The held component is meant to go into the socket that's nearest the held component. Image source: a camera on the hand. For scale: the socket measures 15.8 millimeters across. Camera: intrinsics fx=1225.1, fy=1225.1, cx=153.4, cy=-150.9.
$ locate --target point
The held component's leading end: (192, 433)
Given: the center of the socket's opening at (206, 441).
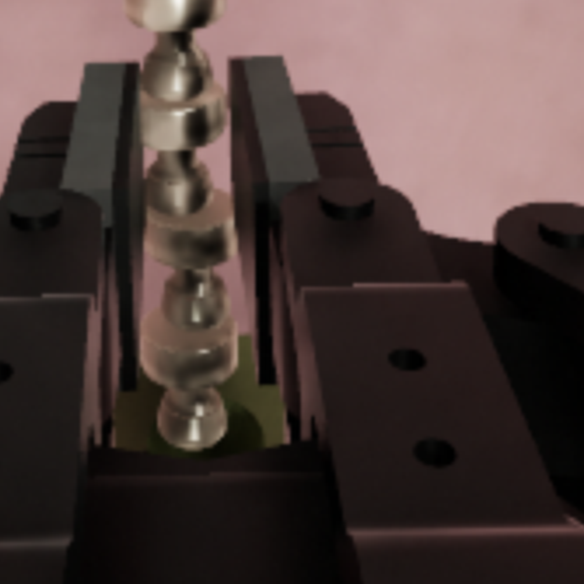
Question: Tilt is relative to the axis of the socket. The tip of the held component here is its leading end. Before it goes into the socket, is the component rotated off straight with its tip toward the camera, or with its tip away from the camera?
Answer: It's rotated with its tip toward the camera.
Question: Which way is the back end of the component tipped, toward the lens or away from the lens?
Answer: Away from the lens
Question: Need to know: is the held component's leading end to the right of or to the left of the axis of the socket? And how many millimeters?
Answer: 1.8 mm left
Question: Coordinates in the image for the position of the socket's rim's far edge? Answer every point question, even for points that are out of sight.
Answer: (204, 394)
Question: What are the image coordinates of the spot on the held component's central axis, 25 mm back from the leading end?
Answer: (186, 263)
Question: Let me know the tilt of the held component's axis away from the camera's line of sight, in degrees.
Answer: 53
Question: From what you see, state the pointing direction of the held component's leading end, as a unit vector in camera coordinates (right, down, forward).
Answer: [0.04, 0.98, 0.19]
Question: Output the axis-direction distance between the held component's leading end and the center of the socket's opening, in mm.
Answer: 1.5
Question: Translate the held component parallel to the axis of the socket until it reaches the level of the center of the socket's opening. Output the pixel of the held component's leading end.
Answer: (193, 441)
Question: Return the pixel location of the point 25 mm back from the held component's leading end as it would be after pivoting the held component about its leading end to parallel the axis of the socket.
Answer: (188, 288)
